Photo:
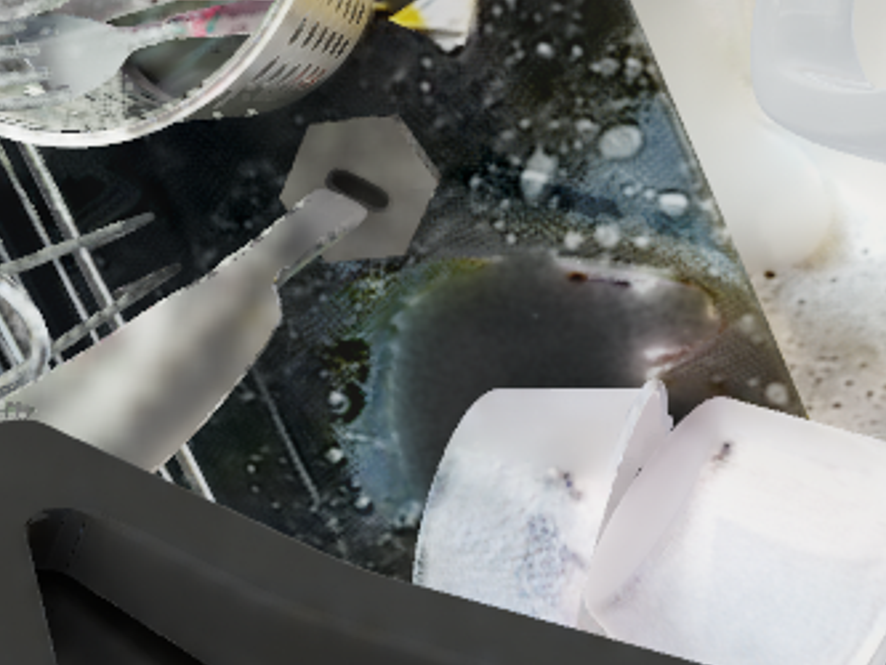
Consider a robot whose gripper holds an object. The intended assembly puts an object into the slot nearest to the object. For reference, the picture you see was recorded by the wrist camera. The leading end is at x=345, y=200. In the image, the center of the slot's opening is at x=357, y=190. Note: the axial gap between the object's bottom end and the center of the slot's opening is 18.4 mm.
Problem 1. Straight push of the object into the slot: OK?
Yes. It's lined up and straight, so push it straight in.
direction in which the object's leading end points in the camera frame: [0.16, -0.20, 0.97]
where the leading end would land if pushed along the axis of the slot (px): x=352, y=193
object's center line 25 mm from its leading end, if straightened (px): x=332, y=210
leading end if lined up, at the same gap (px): x=349, y=196
